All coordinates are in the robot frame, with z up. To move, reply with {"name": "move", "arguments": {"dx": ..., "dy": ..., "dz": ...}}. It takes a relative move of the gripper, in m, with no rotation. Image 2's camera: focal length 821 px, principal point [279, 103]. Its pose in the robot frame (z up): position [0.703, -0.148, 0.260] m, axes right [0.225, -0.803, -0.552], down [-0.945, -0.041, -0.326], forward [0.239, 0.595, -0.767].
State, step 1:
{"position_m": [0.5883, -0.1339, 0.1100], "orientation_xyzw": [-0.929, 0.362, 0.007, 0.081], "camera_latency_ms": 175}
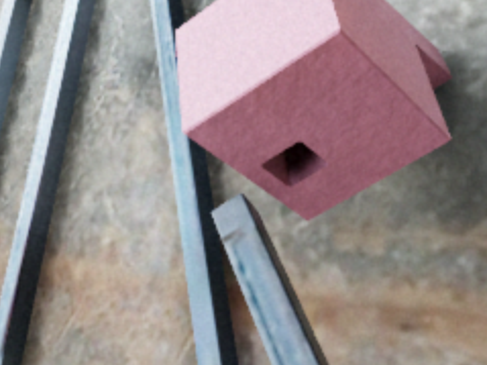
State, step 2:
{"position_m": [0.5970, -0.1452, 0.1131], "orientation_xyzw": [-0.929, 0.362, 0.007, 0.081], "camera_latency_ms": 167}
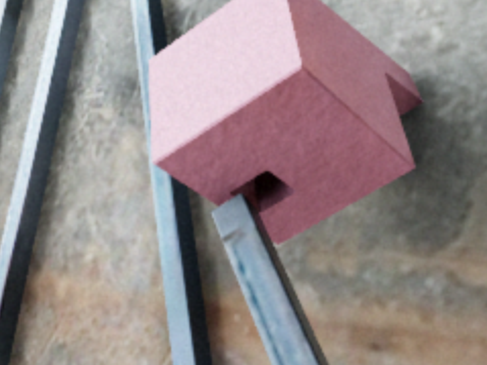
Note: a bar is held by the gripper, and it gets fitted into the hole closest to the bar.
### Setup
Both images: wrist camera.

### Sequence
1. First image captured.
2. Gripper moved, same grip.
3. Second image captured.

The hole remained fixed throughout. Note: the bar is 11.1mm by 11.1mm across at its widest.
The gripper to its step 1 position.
{"name": "move", "arguments": {"dx": -0.0087, "dy": 0.0113, "dz": -0.0031}}
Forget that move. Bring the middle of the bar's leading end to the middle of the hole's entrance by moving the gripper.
{"name": "move", "arguments": {"dx": 0.0074, "dy": -0.0053, "dz": -0.0045}}
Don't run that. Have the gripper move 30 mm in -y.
{"name": "move", "arguments": {"dx": 0.0000, "dy": -0.0300, "dz": 0.0000}}
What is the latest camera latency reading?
167 ms
